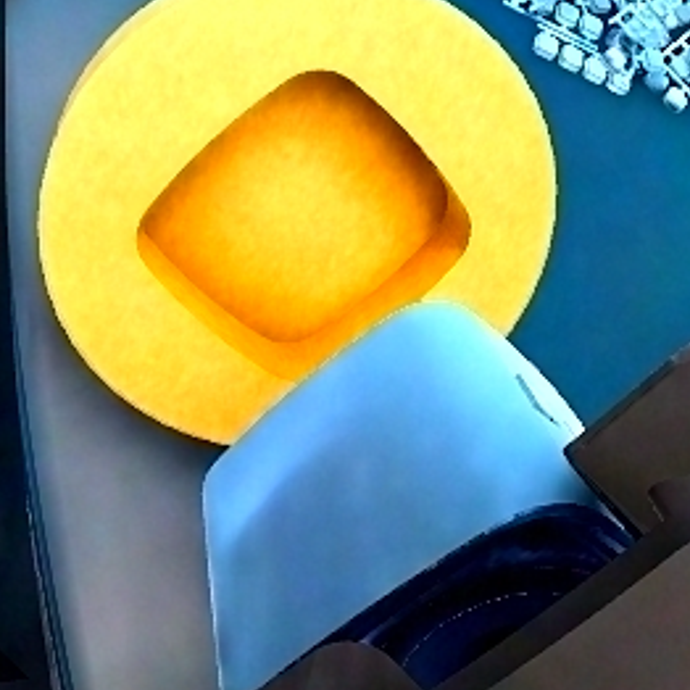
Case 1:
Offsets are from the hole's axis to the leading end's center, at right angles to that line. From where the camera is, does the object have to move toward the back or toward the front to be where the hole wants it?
front
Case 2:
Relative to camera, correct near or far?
Near
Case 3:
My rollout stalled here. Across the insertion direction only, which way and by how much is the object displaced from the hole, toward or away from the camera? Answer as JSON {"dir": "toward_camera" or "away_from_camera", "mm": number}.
{"dir": "away_from_camera", "mm": 28}
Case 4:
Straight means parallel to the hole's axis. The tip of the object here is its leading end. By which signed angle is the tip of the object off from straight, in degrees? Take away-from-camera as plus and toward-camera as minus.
+2°
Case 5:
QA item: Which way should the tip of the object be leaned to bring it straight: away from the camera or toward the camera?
The tip should be leaned 2° toward the camera.
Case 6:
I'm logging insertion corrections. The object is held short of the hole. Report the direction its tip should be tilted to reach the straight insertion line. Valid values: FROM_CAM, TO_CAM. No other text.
TO_CAM
